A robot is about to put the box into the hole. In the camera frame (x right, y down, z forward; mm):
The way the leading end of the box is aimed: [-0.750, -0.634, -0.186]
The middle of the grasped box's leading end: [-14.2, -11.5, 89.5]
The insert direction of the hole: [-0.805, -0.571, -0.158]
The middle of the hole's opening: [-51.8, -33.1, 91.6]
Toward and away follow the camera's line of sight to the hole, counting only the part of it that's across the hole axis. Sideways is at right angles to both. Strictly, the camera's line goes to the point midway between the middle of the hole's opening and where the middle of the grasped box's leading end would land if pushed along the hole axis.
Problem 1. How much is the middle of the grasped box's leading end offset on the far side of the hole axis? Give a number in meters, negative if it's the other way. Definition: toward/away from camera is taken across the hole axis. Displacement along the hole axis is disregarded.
-0.0089
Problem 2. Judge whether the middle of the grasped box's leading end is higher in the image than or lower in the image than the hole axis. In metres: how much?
0.0040 m higher
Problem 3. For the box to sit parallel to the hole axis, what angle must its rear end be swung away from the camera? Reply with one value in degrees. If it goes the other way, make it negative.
-2
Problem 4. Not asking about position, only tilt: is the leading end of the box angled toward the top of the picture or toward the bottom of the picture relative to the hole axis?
Up
